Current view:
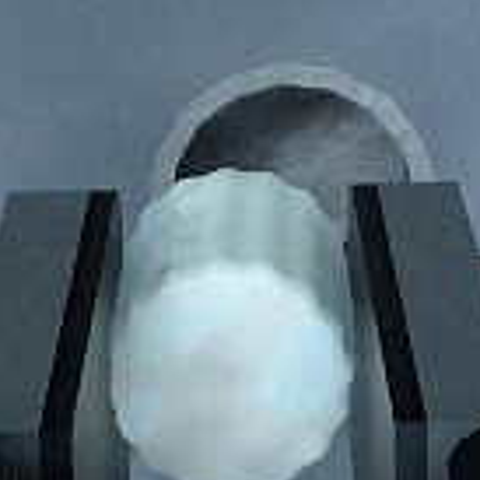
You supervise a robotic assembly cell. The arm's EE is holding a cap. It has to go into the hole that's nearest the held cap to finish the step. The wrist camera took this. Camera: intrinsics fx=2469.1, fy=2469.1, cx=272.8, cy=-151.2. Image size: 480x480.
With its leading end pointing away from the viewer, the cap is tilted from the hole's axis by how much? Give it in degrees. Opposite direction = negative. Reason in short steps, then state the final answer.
If it were straight, the cap would be seen about 23° from end-on
It's seen about 19° from end-on
Its rear end leans 23 - 19 = 4° toward the viewer, so its leading end points away from the viewer
So: 4
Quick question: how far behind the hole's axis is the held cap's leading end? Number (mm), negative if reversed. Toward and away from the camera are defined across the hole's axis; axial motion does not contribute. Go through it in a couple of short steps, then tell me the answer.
Leading end at (235, 276), hole at (292, 199)
Gap along the axis ≈ 14.3 mm
Pushed straight in, it lands at (241, 195)
Its miss has a component of 2.3 px toward the viewer
Scale that way ≈ 13.18 px/mm
Offset = 2.3 / 13.18 = 0.2 mm
So: -0.2
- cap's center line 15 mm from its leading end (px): (231, 360)
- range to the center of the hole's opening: 17.8 cm
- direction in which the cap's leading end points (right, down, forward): [0.00, -0.16, 0.99]
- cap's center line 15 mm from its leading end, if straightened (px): (228, 377)
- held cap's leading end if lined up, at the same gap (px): (291, 280)
